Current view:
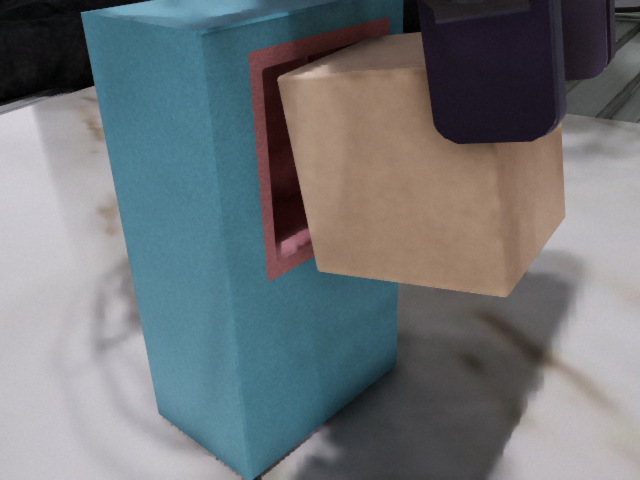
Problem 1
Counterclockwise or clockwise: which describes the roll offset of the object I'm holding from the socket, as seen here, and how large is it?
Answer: Counterclockwise, 2°.

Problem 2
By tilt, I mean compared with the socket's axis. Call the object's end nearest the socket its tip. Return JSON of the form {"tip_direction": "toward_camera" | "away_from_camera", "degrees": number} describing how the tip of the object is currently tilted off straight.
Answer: {"tip_direction": "toward_camera", "degrees": 3}

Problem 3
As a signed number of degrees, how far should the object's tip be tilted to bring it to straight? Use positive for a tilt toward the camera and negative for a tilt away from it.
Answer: -3°

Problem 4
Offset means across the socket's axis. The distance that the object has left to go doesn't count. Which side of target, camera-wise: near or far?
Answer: Near.

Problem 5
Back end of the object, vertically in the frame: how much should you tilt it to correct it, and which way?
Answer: 12°, down
